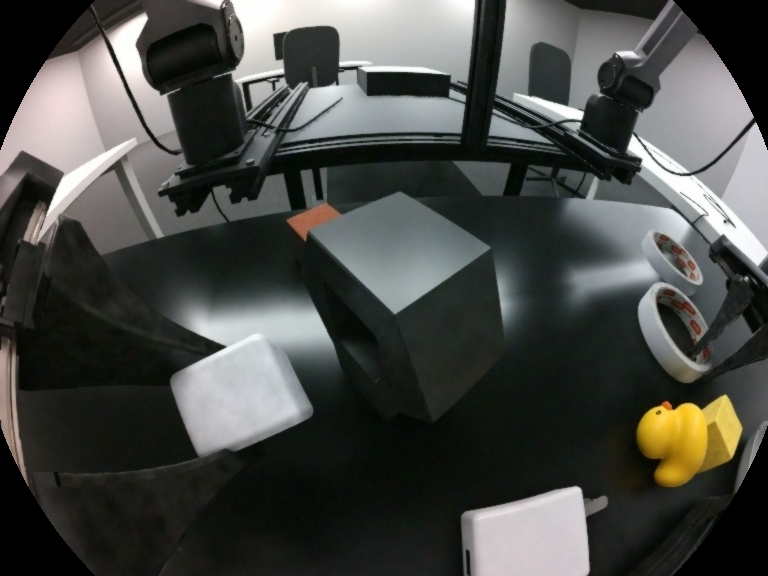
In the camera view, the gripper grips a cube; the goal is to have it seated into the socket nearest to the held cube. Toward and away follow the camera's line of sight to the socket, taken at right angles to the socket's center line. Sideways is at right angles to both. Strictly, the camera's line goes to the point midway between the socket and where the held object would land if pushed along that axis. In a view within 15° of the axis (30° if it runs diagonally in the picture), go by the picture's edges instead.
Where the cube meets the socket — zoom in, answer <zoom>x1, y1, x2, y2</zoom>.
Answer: <zoom>150, 210, 430, 490</zoom>
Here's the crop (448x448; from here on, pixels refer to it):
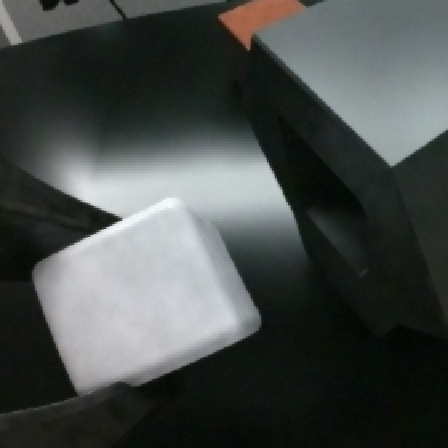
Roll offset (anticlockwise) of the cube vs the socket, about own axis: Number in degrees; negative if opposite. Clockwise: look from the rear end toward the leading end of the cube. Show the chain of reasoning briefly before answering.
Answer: Across its leading end, its midline runs from [200, 210] to [258, 328]
Matched to the socket, that would run from [206, 218] to [253, 326]
So it's rolled about 20° clockwise
=> -20
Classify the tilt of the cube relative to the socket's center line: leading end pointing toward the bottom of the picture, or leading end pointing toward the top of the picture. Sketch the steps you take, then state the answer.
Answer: Leading end at [227, 268]
30 mm back along its center line: [105, 325]
If it were straight, that would be at [107, 342]
The difference has a component of 15.4 px toward the top of the picture
At about 4.99 px/mm, that's 15.4 / 4.99 = 3.1 mm
Its rear end leans asin(3.1 / 30) = 6° that way, so its leading end points toward the bottom of the picture
=> down
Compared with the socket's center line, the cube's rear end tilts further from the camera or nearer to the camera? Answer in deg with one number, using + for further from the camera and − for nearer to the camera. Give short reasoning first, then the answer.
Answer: If it were straight, the cube would be seen about 90° from end-on
It's seen about 98° from end-on
Its rear end leans 98 - 90 = 8° further from the camera, so its leading end points nearer to the camera
=> 8
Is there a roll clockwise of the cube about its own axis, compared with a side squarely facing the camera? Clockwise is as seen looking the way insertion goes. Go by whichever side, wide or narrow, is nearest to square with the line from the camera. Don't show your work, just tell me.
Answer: no
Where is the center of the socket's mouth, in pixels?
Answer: [324, 204]
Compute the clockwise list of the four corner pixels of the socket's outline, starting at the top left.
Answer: [275, 108], [366, 207], [367, 285], [297, 202]
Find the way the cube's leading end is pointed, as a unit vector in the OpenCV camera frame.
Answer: [0.86, -0.42, 0.30]
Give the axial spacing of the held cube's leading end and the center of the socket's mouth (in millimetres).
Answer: 24.3
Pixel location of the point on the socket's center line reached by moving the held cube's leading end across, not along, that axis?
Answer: [226, 266]
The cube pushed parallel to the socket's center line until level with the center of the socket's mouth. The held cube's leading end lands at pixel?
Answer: [325, 206]
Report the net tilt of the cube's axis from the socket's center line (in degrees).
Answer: 9
